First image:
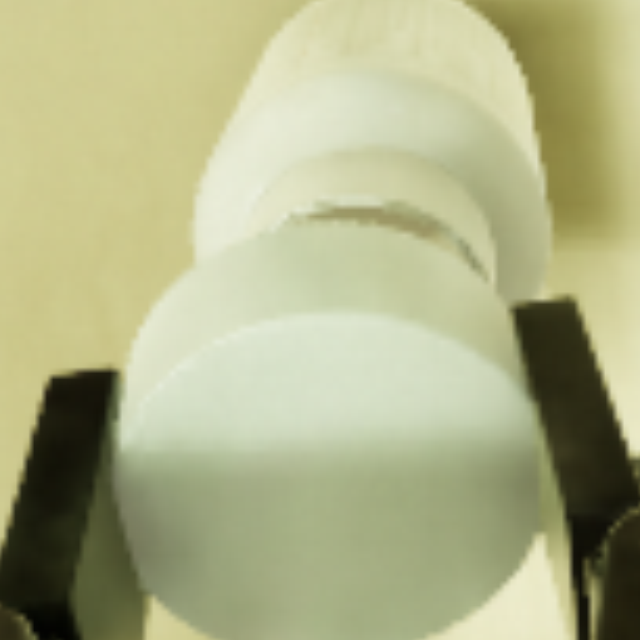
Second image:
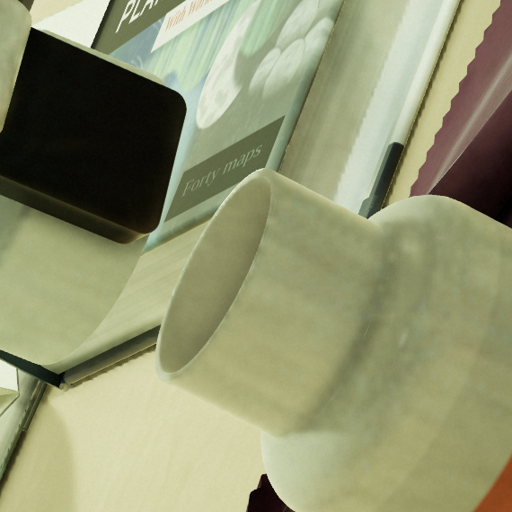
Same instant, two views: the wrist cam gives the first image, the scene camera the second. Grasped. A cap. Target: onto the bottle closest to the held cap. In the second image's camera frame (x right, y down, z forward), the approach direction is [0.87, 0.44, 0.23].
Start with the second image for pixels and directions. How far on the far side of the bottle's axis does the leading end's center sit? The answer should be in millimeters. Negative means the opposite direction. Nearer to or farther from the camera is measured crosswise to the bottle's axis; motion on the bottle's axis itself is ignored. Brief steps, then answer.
The second image: leading end at [94, 218], bottle at [213, 273]
The first image: leading end at [330, 396], bottle at [360, 323]
Let g be the gap along the axis, d the offset away from the second image's camera, and s the offset downward in the second image
s ≈ 0.7 mm
In the second image it looks 18.6 mm out along the axis: 0.96 g + 0.26 d = 18.6
In the first image it looks -2.1 mm across the axis (right is positive): -0.99 d - 0.14 s = -2.1
Solving: g = 18.8 mm, d = 2.0 mm
So: 2.0
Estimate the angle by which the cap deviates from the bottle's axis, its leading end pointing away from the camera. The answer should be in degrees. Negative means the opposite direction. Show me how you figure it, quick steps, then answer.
If it were straight, the cap would be seen about 77° from end-on
It's seen about 69° from end-on
Its rear end leans 77 - 69 = 8° towards the camera, so its leading end points away from the camera
So: 8
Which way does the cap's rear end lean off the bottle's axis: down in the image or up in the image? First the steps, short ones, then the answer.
Leading end at [94, 218]
10 mm back along its center line: [33, 193]
If it were straight, that would be at [33, 187]
The difference has a component of 5.4 px down in the image
At about 7.09 px/mm, that's 5.4 / 7.09 = 0.8 mm
Its rear end leans asin(0.8 / 10) = 5° that way, so its leading end points up in the image
So: down
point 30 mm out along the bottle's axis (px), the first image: [342, 448]
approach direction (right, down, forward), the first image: [-0.03, -0.37, 0.93]
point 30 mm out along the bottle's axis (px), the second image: [30, 180]
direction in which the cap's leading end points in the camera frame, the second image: [0.86, 0.35, 0.36]
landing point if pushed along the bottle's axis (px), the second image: [208, 276]
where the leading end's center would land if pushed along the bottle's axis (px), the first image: [343, 324]
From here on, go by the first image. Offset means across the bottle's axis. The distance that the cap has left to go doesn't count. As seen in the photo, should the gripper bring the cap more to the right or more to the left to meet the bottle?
It should bring it more to the right.
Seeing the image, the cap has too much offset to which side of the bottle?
The left
